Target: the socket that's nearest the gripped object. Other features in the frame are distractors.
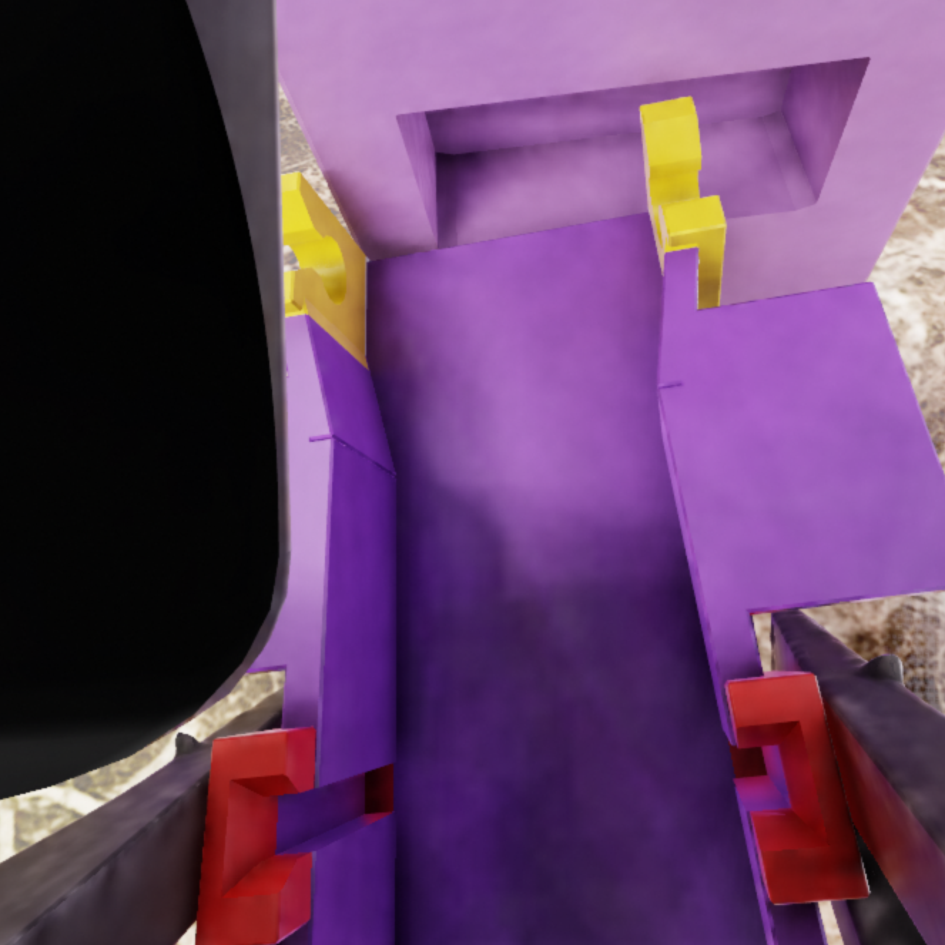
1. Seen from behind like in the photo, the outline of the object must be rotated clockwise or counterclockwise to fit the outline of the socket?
clockwise

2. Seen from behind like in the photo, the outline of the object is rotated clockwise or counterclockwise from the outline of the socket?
counterclockwise

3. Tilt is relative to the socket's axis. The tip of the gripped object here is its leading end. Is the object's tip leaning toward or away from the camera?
It's leaning toward the camera.

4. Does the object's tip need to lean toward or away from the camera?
It needs to lean away from the camera.

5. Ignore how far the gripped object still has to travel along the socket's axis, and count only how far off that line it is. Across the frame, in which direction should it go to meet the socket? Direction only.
right
